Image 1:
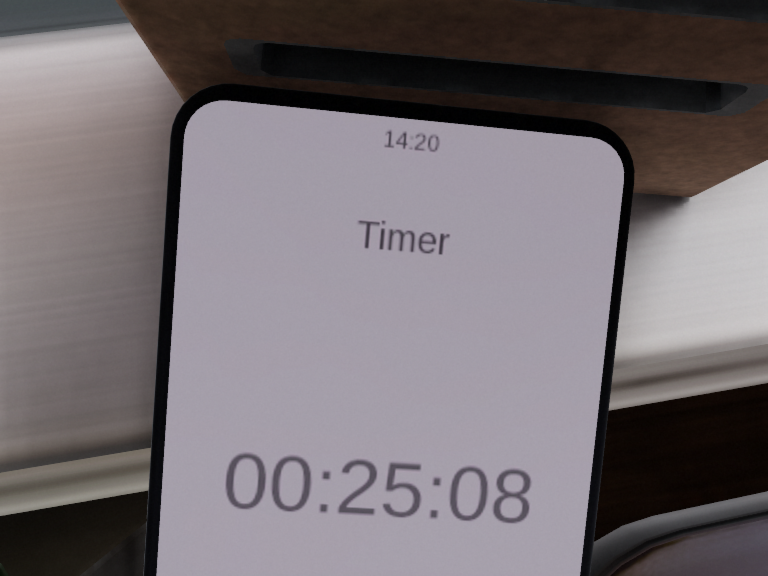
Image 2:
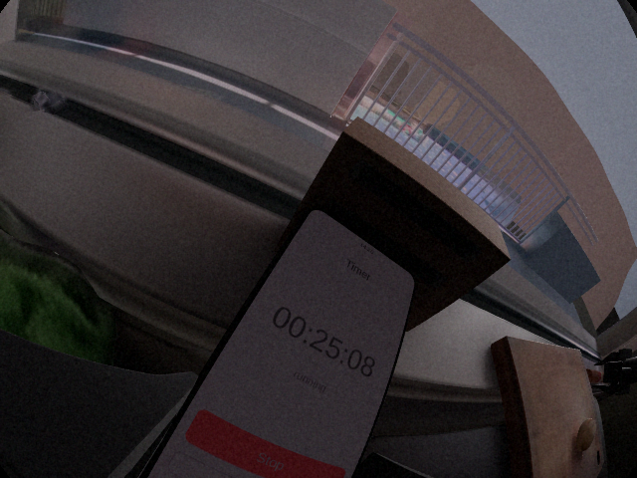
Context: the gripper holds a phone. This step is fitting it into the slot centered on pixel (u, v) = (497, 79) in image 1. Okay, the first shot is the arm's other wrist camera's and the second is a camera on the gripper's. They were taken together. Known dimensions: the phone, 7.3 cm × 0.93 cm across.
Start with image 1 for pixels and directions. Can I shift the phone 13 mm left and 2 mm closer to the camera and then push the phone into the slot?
Not yet. That move goes the wrong way. Tilt the phone's rear end 11° closer to the camera, pivoting on its leading end. Turn it 3° counterclockwise, as seen from its rear end. Shift the phone 13 mm right and 2 mm closer to the camera. Then slide it straight in.
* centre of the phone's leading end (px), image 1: [411, 106]
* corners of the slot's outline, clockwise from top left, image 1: [250, 41], [754, 85], [714, 113], [262, 74]
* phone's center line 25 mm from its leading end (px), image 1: [397, 262]
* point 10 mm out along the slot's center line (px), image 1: [494, 142]
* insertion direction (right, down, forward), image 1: [0.07, -0.99, 0.12]
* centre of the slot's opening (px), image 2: [389, 247]
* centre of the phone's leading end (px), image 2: [365, 243]
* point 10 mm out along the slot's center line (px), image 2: [387, 259]
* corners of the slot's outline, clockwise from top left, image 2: [337, 203], [443, 275], [431, 285], [328, 217]
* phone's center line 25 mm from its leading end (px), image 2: [350, 279]
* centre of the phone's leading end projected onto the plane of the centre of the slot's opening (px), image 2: [366, 239]
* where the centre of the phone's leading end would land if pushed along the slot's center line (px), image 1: [413, 83]
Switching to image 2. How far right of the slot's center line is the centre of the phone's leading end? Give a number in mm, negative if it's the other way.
-13
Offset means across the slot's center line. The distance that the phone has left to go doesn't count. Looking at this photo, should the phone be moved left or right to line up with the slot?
It should be moved right.
